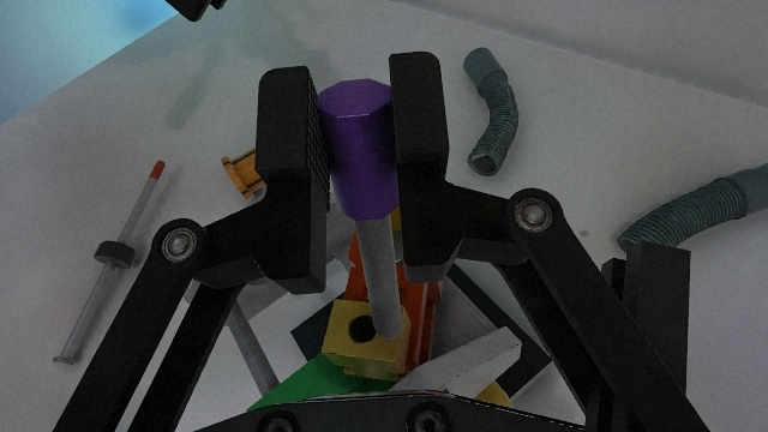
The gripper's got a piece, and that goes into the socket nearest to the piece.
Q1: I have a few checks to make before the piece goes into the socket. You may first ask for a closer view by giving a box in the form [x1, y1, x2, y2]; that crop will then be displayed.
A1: [330, 250, 490, 410]
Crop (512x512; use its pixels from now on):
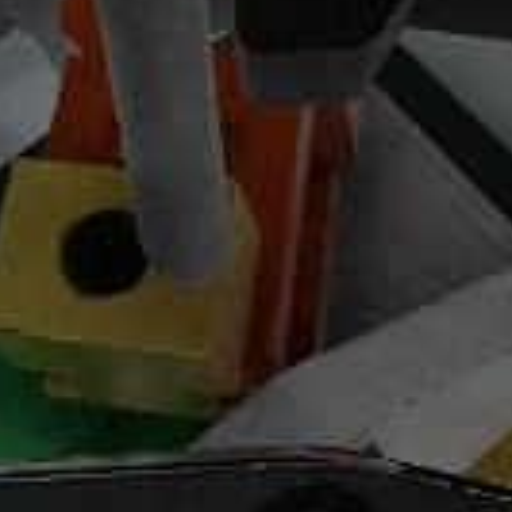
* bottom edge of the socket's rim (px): [103, 296]
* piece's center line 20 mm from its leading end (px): [170, 133]
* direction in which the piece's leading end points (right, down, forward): [0.09, 0.72, 0.68]
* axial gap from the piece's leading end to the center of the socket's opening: 6.6 mm
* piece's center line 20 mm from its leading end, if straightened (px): [140, 176]
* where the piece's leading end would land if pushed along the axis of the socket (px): [203, 287]

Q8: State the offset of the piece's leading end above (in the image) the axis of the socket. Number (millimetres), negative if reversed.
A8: -4.4

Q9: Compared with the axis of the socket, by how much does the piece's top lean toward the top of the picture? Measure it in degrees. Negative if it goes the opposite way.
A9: 11

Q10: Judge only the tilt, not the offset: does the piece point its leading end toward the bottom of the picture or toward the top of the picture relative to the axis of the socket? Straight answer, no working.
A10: down

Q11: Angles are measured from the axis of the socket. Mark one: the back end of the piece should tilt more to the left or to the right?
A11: left
